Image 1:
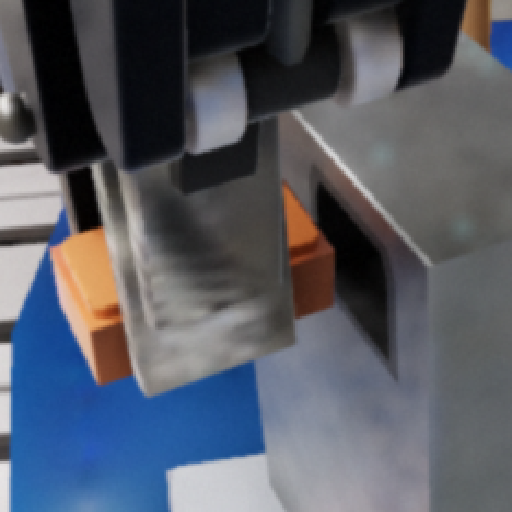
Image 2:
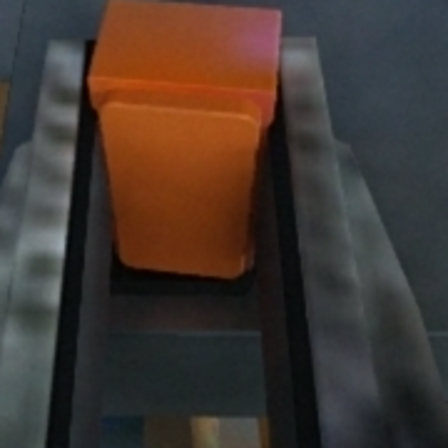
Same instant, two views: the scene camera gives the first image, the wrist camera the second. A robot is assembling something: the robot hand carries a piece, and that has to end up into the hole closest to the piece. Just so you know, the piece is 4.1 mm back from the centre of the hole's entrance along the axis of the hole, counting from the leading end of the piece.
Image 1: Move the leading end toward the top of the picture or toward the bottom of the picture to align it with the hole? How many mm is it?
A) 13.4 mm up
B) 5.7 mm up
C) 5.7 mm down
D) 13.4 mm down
C
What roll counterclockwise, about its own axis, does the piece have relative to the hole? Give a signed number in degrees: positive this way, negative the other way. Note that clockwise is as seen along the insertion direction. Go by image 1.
-7
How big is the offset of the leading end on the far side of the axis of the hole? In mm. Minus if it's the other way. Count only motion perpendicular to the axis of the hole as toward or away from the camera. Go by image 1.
0.3
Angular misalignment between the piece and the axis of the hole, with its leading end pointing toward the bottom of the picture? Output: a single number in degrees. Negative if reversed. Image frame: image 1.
0
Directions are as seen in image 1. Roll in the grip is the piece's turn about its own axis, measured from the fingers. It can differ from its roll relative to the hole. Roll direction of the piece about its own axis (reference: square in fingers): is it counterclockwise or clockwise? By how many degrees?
Clockwise, 7°
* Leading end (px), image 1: [308, 235]
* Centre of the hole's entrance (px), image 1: [351, 267]
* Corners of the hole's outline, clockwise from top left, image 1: [314, 174], [386, 259], [389, 363], [321, 274]
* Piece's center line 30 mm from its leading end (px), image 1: [86, 306]
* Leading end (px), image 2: [186, 233]
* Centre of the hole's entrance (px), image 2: [155, 219]
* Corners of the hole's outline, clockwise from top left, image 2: [76, 164], [235, 164], [243, 281], [66, 280]
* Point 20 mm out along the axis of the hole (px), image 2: [151, 121]
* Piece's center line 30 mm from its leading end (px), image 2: [185, 64]
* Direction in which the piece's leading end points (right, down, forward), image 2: [0.04, 0.63, 0.78]
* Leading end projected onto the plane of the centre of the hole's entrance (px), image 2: [186, 250]
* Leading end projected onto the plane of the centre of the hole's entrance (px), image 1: [337, 225]
